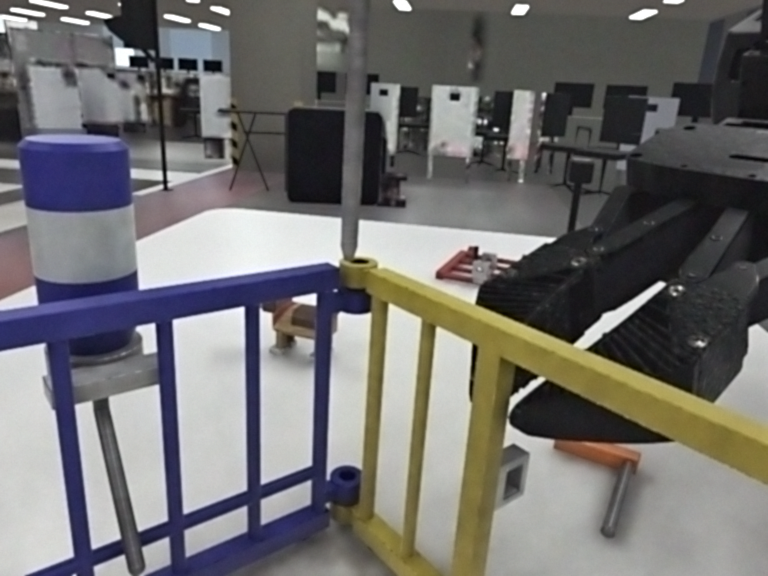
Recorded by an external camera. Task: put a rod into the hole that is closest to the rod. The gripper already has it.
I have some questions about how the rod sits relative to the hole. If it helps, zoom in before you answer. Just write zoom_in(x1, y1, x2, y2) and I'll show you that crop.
zoom_in(280, 150, 430, 300)
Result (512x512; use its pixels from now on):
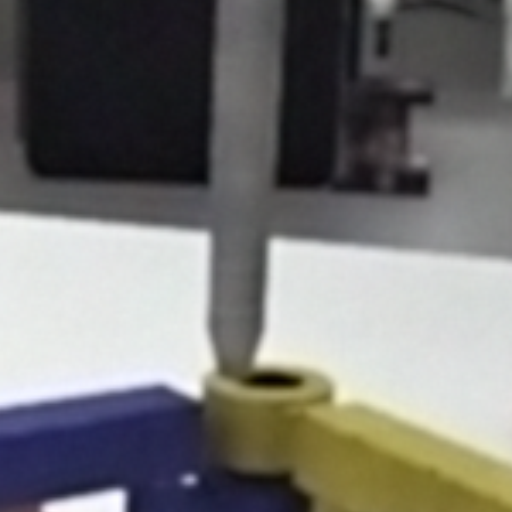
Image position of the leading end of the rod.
[233, 374]
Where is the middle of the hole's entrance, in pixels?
[268, 379]
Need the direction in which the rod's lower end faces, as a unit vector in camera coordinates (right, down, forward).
[-0.07, 0.90, 0.42]
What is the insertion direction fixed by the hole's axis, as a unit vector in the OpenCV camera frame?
[-0.06, 0.95, 0.32]
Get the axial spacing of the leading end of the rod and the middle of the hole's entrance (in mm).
1.9
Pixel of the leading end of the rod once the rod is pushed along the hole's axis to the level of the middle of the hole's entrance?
[232, 393]
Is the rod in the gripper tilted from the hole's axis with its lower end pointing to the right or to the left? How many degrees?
0 degrees
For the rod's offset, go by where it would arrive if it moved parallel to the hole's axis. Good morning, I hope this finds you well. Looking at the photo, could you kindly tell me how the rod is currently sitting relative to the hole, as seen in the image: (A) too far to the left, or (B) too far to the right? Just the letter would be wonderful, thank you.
A
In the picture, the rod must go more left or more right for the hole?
More right
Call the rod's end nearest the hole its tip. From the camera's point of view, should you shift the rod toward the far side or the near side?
The far side
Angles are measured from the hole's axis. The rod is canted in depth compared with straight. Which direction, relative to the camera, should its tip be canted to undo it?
Toward the camera
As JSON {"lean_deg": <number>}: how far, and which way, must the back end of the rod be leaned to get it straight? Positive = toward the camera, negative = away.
{"lean_deg": -6}
